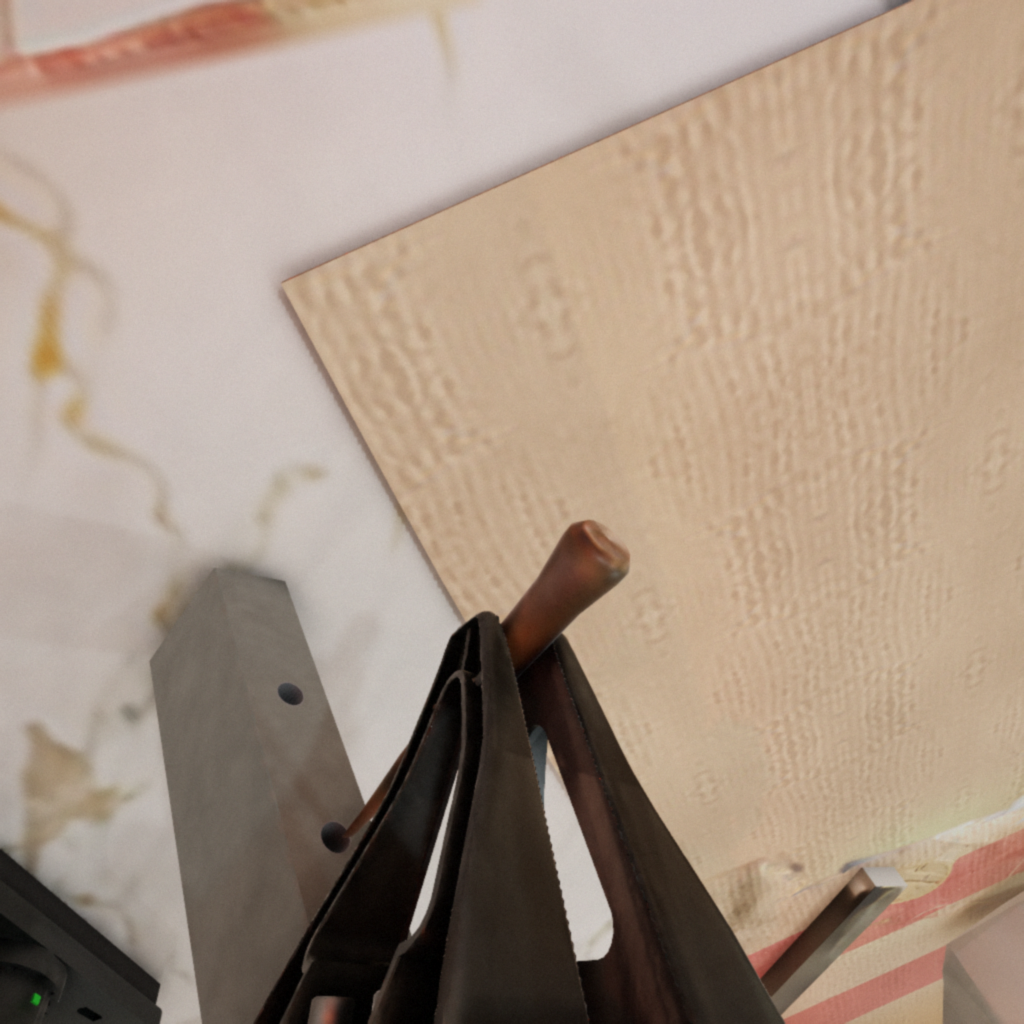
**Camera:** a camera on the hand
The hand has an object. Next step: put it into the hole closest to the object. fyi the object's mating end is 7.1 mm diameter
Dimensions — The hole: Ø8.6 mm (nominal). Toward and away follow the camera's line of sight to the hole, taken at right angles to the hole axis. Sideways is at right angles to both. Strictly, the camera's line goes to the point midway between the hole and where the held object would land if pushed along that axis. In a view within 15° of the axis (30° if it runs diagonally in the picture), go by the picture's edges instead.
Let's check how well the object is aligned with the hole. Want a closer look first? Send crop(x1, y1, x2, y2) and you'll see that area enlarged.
crop(260, 750, 410, 900)
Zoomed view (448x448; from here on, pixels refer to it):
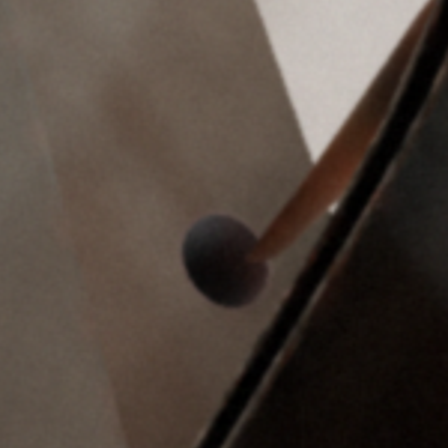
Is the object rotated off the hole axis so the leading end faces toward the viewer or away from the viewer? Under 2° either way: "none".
Away
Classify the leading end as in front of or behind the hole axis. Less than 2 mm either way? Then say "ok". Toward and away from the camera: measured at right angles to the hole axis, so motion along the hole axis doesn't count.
ok
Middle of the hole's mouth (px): (225, 260)
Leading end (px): (262, 257)
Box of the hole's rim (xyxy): [182, 214, 268, 307]
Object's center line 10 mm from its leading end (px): (314, 198)
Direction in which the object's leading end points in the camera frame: [-0.56, 0.72, 0.41]
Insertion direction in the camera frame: [-0.62, 0.74, 0.27]
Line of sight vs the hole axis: 44°
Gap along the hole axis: 3.3 mm
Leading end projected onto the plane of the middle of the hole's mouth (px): (241, 280)
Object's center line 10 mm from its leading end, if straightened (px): (326, 189)
